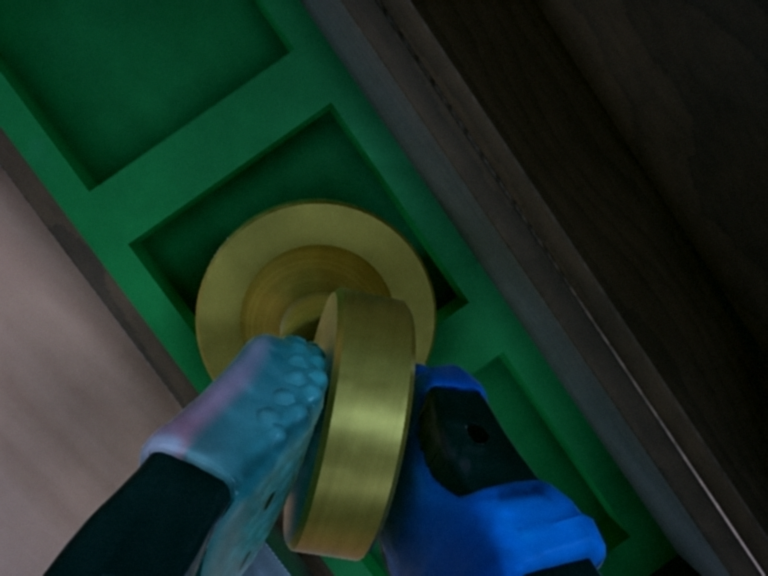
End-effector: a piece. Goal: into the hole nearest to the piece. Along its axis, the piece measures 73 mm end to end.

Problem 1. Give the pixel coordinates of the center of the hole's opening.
(301, 273)

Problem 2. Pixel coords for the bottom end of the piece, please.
(316, 314)

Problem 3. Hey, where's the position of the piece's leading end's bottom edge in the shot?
(316, 426)

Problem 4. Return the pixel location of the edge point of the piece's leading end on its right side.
(430, 312)

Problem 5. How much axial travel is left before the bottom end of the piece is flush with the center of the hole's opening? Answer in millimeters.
Can't tell exactly from nearly end-on: probably 0 to 16 mm. A look from the side would help.

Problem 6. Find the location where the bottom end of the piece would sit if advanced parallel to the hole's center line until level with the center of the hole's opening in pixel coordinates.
(316, 311)

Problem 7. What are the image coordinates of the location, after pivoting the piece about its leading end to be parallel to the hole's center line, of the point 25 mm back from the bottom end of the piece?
(318, 333)

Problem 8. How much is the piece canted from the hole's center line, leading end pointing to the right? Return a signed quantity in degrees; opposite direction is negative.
-2.2

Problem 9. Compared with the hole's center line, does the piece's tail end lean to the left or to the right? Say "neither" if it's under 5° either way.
neither

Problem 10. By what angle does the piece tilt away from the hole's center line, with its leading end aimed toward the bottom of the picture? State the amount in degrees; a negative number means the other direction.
-4.9

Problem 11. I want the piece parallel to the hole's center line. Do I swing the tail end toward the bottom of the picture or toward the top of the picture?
up

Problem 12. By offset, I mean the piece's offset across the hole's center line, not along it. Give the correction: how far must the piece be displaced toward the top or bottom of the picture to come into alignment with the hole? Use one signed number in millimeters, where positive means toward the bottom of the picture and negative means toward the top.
-6.7 mm

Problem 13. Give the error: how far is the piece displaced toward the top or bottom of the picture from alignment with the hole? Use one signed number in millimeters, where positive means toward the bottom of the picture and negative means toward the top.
+6.7 mm
